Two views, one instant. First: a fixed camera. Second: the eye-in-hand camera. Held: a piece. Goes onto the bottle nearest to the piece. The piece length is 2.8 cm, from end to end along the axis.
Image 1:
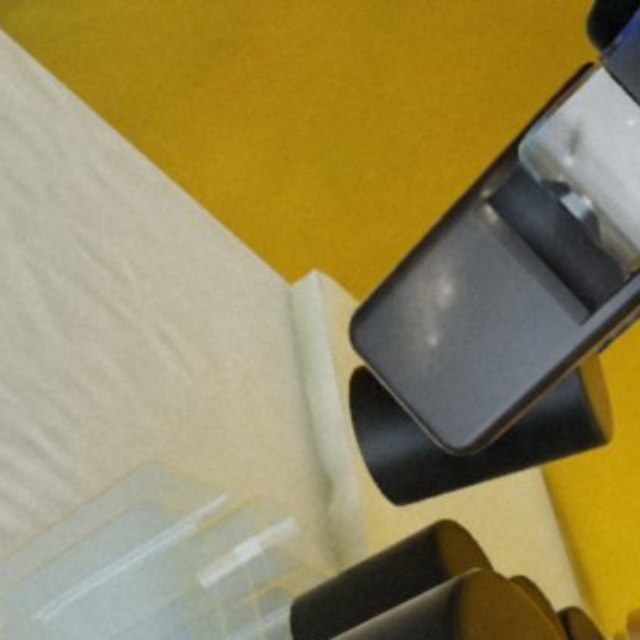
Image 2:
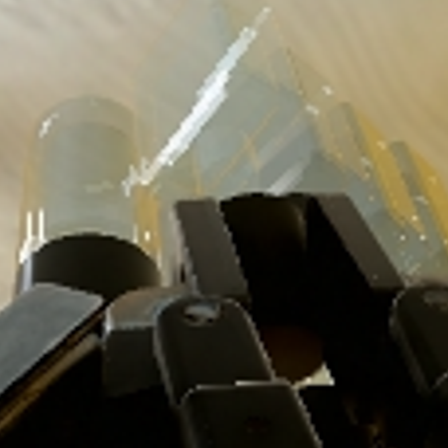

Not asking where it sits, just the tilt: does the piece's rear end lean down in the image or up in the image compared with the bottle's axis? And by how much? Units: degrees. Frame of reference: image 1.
12° down
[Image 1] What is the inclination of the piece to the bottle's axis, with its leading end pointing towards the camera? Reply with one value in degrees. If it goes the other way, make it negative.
+1
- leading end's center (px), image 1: (382, 436)
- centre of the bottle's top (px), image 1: (278, 533)
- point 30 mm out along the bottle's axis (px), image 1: (458, 428)
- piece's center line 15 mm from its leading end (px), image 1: (491, 399)
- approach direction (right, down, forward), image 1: [-0.75, 0.41, 0.51]
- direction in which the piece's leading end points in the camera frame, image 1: [-0.85, 0.24, 0.47]
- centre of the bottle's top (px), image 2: (229, 184)
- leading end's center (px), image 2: (249, 230)
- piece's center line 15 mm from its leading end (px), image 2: (260, 298)
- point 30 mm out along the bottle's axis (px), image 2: (248, 284)
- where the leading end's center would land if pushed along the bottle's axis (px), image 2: (235, 166)
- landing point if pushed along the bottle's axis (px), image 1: (266, 506)
